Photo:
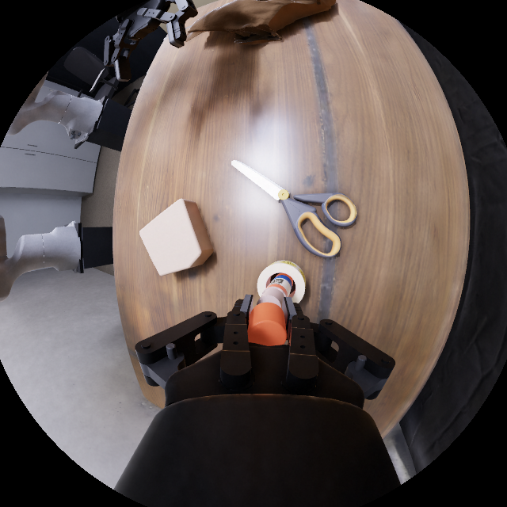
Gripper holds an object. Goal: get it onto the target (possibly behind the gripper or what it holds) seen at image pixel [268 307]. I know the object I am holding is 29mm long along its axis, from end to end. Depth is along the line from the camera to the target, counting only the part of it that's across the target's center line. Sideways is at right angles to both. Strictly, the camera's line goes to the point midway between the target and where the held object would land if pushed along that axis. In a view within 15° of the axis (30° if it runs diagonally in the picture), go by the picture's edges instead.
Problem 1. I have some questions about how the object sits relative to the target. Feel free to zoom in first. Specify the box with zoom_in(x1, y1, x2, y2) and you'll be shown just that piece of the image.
zoom_in(230, 260, 330, 360)
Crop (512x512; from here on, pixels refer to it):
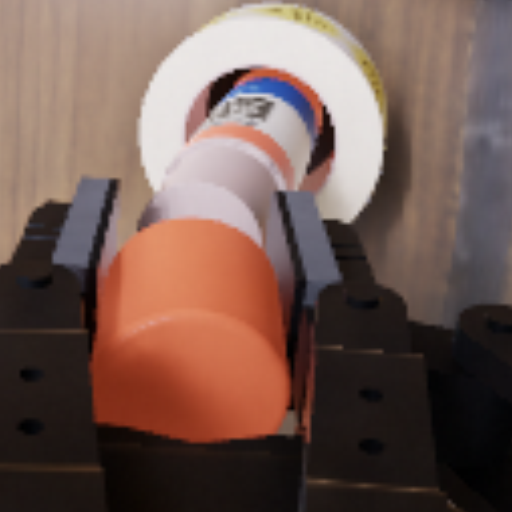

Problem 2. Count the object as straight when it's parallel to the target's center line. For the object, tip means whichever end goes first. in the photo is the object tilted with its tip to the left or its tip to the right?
left

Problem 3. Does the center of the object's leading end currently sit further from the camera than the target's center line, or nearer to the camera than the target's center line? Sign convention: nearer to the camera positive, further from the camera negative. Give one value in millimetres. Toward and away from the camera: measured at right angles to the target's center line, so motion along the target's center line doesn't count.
4.7

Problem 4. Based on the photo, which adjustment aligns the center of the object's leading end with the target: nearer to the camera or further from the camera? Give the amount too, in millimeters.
Further, 4.7 mm

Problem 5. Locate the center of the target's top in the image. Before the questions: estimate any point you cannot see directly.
(198, 243)

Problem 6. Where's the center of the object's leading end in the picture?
(191, 294)

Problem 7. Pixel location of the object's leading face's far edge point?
(153, 358)

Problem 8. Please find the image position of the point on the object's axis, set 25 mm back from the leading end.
(188, 385)

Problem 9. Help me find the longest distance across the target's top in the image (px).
129 px

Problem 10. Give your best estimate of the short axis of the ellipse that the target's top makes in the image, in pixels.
116 px

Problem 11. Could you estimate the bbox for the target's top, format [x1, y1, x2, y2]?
[135, 182, 262, 302]

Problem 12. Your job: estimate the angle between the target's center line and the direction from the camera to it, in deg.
25°

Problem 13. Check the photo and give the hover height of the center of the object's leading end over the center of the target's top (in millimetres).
27.6 mm

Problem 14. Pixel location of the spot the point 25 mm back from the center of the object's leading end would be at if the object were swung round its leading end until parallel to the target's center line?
(148, 370)

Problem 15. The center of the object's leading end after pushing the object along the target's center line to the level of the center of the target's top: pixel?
(225, 231)

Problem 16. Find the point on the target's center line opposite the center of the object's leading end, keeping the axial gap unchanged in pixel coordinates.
(159, 306)
